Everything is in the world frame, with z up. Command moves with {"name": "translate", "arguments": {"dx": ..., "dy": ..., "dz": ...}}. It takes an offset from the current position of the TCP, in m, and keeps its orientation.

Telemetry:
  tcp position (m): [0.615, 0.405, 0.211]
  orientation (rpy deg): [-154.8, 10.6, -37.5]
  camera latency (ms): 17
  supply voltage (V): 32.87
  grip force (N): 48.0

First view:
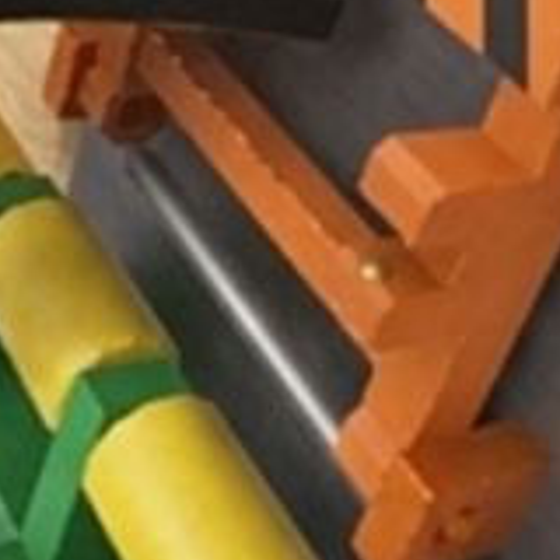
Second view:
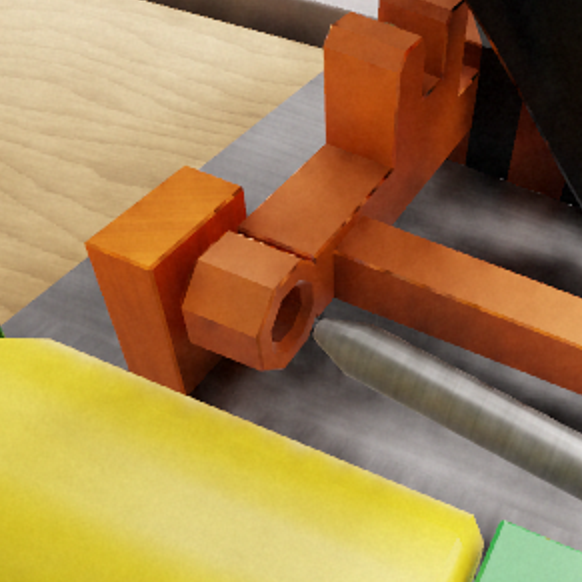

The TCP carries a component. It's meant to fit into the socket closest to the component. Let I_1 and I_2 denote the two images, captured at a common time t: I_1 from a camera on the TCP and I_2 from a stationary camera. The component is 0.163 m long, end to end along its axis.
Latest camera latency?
17 ms
